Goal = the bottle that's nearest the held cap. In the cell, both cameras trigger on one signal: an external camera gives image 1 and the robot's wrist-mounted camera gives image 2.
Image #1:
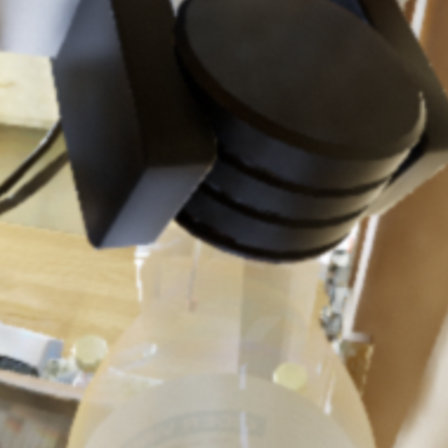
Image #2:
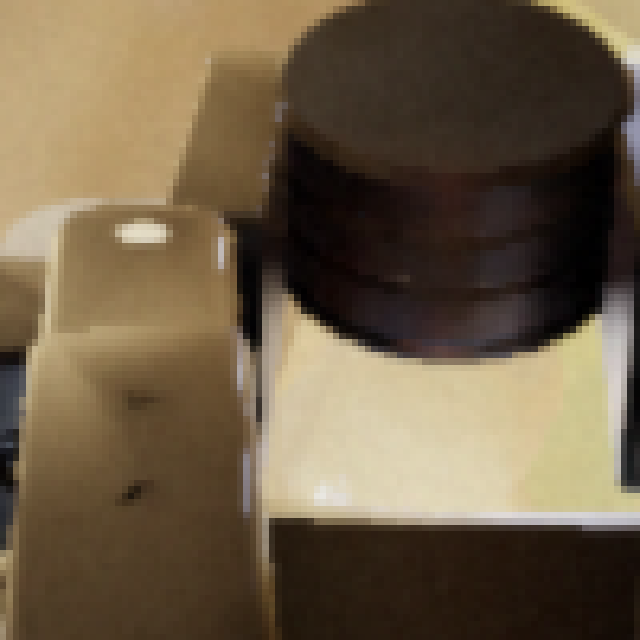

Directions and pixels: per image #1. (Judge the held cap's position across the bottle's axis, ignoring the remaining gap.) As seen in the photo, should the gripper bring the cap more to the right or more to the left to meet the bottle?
It should bring it more to the left.
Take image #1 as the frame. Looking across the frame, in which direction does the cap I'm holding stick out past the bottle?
To the right.
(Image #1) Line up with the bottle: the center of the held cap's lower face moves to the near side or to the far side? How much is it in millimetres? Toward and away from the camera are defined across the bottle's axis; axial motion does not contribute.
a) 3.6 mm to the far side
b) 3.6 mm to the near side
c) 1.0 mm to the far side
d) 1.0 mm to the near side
d
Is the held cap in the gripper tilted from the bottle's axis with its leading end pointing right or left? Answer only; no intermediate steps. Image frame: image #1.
Left
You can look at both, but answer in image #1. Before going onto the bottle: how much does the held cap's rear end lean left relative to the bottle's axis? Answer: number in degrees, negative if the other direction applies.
-17.6
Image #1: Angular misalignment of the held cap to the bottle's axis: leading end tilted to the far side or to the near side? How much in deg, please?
Far side, 5.0°
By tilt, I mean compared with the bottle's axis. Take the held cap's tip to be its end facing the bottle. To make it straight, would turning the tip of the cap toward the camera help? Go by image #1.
Yes
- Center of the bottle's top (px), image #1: [228, 252]
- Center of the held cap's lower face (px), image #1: [249, 166]
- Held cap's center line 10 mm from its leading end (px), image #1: [280, 107]
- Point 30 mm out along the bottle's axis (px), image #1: [237, 58]
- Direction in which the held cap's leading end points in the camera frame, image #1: [-0.38, 0.61, 0.70]
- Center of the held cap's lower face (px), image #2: [448, 253]
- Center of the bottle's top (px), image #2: [432, 356]
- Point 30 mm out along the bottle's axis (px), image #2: [526, 137]
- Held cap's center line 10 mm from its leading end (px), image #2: [451, 157]
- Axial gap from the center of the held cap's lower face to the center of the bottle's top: 14.3 mm
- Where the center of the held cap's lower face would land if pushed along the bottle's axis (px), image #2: [407, 351]
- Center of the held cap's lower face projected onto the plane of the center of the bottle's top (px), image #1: [244, 247]
